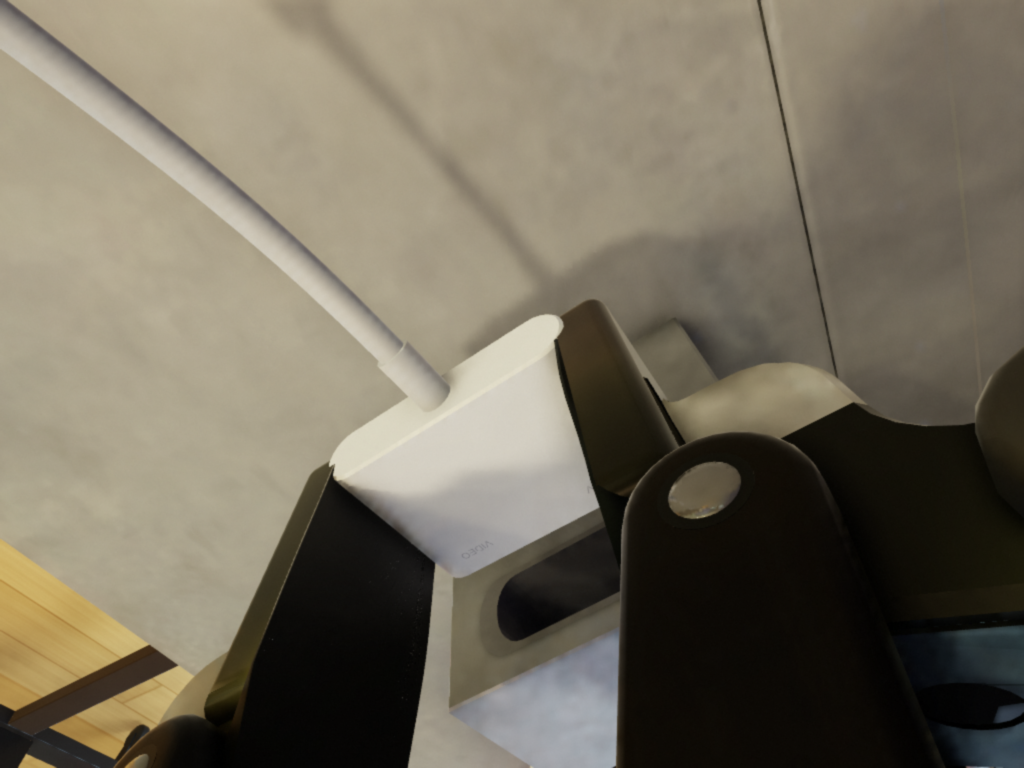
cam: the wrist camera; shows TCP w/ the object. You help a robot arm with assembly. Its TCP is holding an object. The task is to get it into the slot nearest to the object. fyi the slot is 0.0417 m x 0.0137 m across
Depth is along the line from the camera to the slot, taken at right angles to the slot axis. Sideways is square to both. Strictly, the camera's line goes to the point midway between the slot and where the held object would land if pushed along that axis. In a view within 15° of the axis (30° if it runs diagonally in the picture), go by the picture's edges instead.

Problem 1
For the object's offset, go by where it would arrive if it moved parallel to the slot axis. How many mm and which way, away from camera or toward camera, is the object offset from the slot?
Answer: 3.1 mm toward the camera.
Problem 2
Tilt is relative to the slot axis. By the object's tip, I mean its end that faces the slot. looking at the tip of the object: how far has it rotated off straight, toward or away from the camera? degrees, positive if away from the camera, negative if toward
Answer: +5°
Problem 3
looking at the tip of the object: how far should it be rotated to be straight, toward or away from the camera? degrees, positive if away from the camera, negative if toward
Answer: -5°
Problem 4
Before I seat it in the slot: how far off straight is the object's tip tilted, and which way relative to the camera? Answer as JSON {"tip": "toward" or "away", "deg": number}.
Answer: {"tip": "away", "deg": 5}
